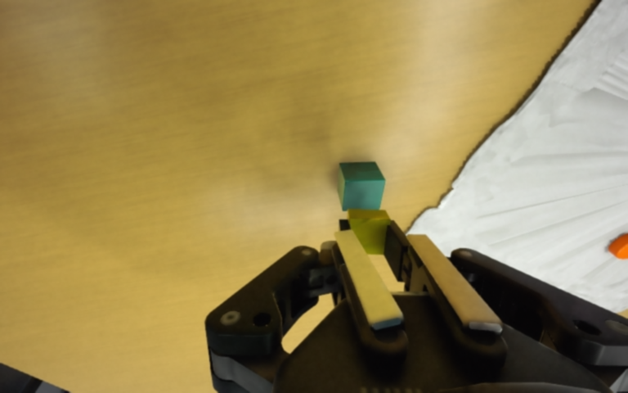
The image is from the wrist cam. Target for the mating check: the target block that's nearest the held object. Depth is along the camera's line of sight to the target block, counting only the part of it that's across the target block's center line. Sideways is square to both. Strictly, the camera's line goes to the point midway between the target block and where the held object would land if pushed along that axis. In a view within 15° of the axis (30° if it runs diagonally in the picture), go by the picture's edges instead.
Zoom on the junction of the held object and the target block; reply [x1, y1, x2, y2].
[300, 150, 410, 260]
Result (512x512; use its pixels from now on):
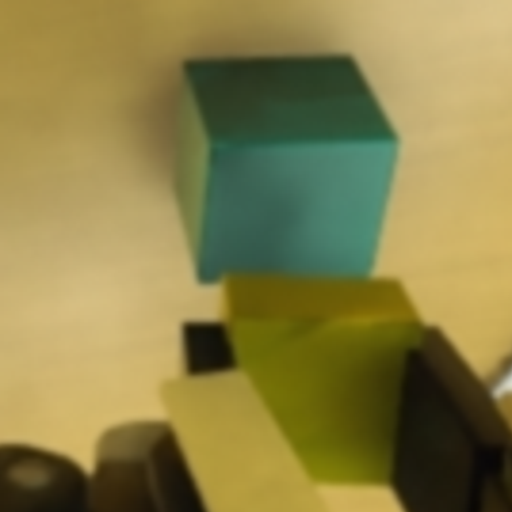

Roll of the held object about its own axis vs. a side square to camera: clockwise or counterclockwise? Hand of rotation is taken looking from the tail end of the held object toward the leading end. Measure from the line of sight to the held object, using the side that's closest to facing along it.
Clockwise

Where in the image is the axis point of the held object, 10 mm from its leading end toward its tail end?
[313, 387]

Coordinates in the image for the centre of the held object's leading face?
[302, 354]

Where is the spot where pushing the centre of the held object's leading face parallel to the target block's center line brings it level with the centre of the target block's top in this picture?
[272, 267]

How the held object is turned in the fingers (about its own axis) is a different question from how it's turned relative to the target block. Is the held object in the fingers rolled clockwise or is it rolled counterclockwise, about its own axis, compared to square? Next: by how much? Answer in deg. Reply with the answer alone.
Clockwise, 1°

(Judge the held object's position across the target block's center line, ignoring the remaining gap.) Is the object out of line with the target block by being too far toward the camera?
No

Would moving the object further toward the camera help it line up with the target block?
Yes

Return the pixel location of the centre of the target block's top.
[295, 215]

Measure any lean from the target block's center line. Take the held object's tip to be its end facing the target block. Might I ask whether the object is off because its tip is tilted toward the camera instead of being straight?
No

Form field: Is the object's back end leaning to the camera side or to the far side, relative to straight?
The back end leans 17° to the camera side.

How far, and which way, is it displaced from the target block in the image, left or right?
6 mm left

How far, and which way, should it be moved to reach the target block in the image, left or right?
6 mm right

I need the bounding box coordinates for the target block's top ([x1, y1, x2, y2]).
[196, 138, 402, 287]

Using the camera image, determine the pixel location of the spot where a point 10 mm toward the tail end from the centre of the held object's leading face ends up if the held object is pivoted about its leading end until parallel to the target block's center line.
[319, 402]

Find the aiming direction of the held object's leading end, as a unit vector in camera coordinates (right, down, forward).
[0.04, -0.36, 0.93]
